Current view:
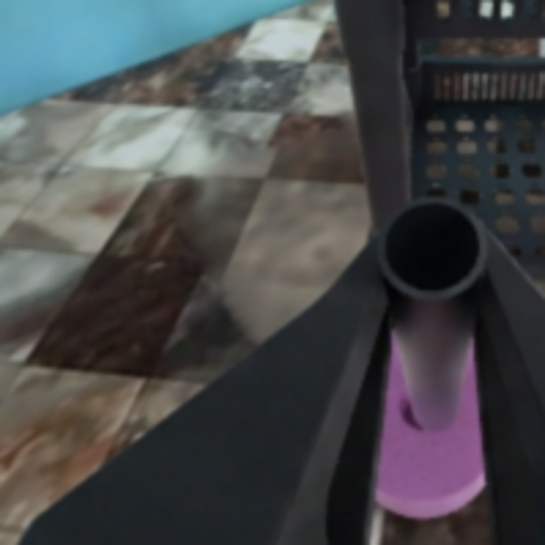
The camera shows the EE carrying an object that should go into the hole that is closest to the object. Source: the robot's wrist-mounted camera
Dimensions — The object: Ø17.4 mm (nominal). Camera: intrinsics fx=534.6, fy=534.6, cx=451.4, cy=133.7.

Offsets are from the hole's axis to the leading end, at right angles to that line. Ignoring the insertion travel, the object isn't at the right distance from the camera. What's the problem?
It's too close to the camera.
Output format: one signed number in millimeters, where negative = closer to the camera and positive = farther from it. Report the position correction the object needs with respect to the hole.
13.0
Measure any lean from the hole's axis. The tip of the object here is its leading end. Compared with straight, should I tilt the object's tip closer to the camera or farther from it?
Closer to the camera.
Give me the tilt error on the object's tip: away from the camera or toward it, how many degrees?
Away from the camera, 9°
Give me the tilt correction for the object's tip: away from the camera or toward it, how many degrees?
Toward the camera, 9°
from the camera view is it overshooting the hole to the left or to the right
to the right
